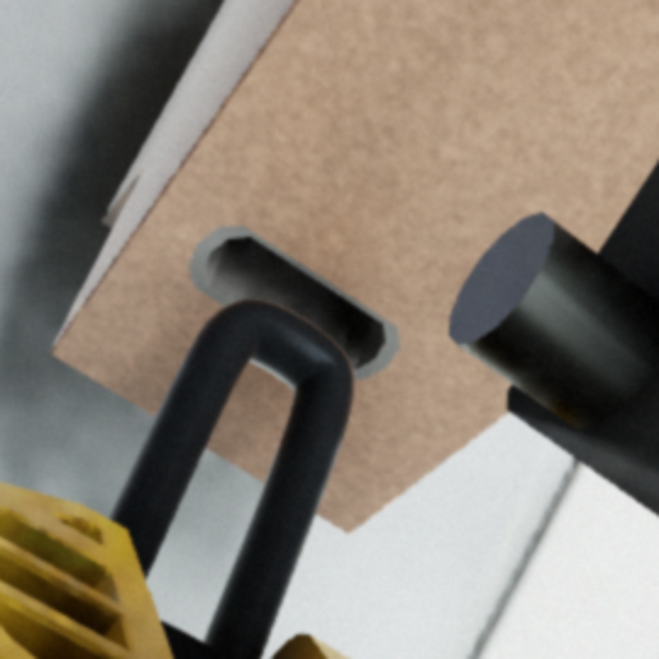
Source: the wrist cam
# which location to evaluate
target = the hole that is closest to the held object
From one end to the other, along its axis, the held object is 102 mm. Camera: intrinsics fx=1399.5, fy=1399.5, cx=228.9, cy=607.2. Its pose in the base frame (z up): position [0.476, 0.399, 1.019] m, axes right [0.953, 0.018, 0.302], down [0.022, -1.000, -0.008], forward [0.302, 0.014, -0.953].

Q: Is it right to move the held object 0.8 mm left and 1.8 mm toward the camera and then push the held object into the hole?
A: No. That move goes the wrong way. Tilt the held object's rear end 13.0 deg toward the camera, pivoting on its leading end. Shift the held object 0.8 mm left and 1.8 mm away from the camera. Then guide it straight in.
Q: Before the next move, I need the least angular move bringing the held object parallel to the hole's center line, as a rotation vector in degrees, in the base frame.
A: [-12, 5, -2]
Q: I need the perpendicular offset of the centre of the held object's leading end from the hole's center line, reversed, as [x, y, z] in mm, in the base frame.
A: [-0.6, -0.6, -1.8]
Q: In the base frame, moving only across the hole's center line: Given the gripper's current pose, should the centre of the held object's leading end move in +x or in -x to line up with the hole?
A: -x
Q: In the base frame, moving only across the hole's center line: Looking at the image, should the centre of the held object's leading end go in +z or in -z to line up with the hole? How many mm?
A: -z, 1.8 mm
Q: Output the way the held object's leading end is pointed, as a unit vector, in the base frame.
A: [0.42, 0.89, -0.19]
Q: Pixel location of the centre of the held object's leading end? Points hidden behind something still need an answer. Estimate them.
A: [295, 321]
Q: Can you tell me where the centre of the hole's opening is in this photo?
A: [294, 306]
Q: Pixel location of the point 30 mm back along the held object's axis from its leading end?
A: [198, 553]
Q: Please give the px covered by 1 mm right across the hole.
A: 8.7
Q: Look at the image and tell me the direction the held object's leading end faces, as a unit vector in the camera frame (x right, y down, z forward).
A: [0.36, -0.88, 0.32]
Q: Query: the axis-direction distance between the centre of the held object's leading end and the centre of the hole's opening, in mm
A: 3.8 mm
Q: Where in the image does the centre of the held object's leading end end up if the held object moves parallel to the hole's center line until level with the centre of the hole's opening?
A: [304, 298]
